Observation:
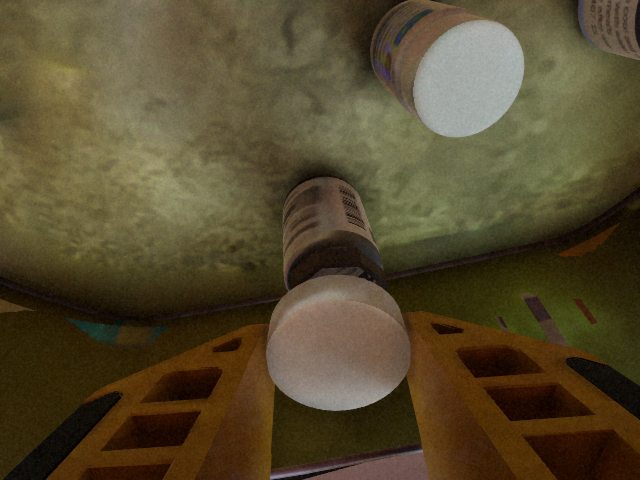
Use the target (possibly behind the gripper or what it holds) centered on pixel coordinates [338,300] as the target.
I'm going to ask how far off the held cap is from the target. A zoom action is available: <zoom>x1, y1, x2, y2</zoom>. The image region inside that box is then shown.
<zoom>220, 200, 450, 430</zoom>
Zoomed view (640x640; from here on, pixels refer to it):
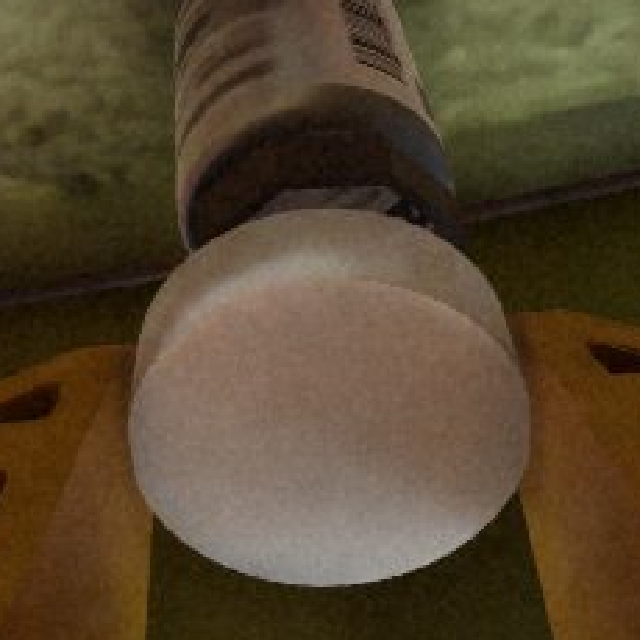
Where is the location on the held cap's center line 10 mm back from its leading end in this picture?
(329, 443)
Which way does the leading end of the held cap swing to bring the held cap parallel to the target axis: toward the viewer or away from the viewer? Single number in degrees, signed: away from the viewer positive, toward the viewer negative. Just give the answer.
-8
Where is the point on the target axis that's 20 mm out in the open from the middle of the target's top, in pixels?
(359, 444)
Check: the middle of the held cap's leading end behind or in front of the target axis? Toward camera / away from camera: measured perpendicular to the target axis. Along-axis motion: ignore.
in front
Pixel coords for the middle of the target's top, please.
(329, 279)
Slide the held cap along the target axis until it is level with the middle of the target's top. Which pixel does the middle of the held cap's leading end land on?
(309, 275)
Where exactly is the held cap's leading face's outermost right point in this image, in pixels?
(509, 338)
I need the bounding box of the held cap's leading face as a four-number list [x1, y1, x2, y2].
[139, 205, 508, 497]
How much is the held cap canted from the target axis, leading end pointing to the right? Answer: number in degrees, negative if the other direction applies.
+3
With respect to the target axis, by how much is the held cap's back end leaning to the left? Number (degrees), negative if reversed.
+3
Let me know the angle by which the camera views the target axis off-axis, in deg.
44
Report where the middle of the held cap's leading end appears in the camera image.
(323, 362)
